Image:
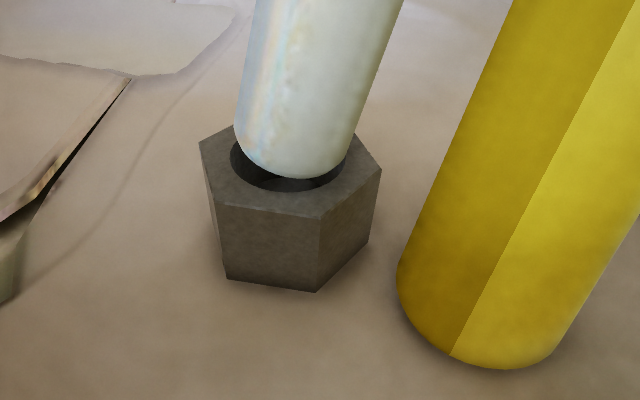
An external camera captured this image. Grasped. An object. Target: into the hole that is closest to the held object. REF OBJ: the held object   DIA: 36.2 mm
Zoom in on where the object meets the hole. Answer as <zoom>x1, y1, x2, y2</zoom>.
<zoom>80, 0, 410, 330</zoom>
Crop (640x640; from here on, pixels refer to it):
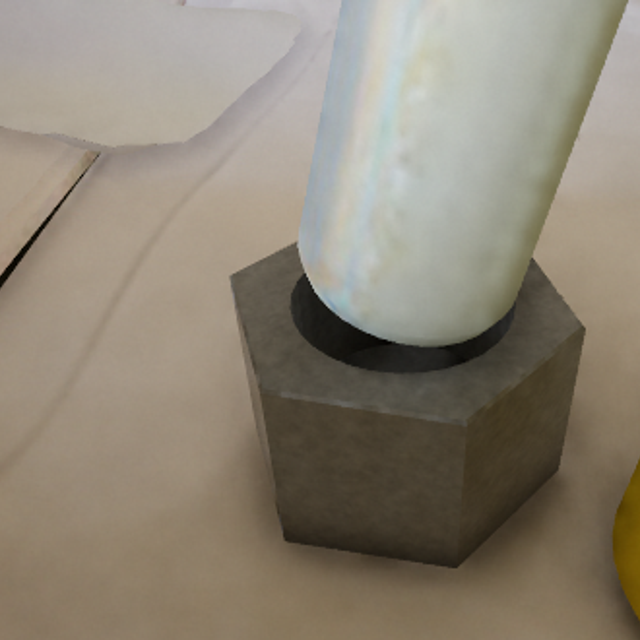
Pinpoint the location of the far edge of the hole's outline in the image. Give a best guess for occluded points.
x=404, y=238
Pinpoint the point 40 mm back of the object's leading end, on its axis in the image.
x=472, y=39
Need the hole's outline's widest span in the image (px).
225 px
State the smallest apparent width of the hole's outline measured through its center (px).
134 px
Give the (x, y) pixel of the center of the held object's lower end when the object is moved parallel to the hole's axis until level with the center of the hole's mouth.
x=407, y=297
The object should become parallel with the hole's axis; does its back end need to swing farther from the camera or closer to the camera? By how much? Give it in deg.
farther, 6°
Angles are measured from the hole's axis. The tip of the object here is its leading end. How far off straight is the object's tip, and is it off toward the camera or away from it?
6°, away from the camera
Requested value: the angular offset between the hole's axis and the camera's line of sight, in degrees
54°
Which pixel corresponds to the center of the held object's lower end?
x=407, y=272
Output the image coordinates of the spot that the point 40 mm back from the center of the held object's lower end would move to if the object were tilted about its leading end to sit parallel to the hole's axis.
x=407, y=18
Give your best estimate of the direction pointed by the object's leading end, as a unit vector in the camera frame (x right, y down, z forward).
[-0.26, 0.65, 0.71]
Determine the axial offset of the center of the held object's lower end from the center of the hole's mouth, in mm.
4.9 mm
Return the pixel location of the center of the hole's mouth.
x=403, y=299
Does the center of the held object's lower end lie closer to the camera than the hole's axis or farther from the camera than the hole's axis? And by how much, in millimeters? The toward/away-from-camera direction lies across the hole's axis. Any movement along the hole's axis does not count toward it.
farther, 0.6 mm
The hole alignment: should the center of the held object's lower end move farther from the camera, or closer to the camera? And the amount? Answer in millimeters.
closer, 0.6 mm
